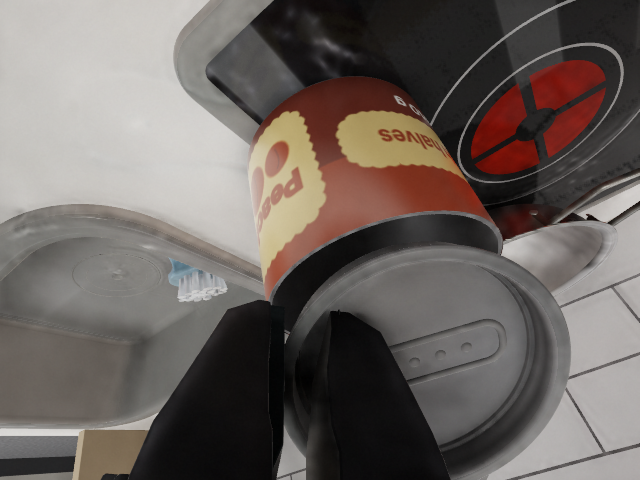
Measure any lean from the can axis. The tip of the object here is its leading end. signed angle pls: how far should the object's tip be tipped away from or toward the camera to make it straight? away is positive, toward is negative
-36°
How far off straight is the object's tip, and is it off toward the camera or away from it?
36°, away from the camera
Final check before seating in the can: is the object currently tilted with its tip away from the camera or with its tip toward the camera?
It is tilted with its tip 36° away from the camera.
